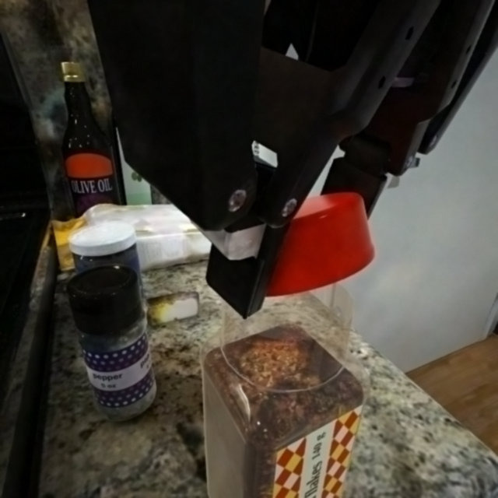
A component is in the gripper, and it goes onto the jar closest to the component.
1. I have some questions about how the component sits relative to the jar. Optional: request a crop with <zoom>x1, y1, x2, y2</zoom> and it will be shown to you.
<zoom>190, 180, 450, 440</zoom>
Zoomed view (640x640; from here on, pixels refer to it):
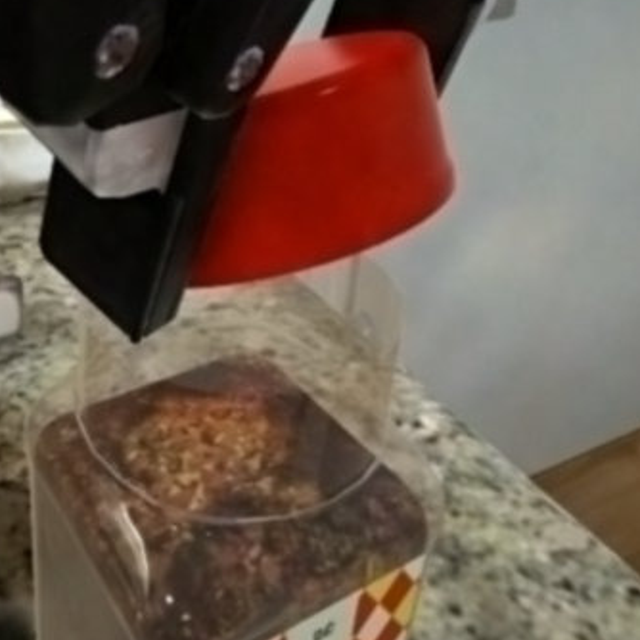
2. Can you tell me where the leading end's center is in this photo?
(264,212)
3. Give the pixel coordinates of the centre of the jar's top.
(237,287)
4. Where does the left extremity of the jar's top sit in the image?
(80,272)
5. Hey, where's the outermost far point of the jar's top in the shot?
(245,212)
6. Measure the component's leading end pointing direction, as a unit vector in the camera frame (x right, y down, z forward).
[0.26, 0.94, 0.21]
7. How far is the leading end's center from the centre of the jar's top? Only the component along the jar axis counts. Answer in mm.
11 mm
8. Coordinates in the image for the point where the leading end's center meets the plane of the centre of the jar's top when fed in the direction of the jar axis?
(259,274)
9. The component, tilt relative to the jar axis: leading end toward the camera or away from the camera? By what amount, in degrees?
Toward, 10°
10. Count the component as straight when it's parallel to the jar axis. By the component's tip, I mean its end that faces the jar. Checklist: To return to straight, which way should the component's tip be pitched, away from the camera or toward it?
The tip should be pitched 10° away from the camera.
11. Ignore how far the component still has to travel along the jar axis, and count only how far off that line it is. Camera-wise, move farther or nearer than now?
Nearer
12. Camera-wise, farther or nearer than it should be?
Farther
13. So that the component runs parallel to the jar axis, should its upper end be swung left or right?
Right
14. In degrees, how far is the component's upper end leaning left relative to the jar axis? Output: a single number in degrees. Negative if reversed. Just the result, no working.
+17
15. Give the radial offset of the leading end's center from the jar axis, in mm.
5 mm
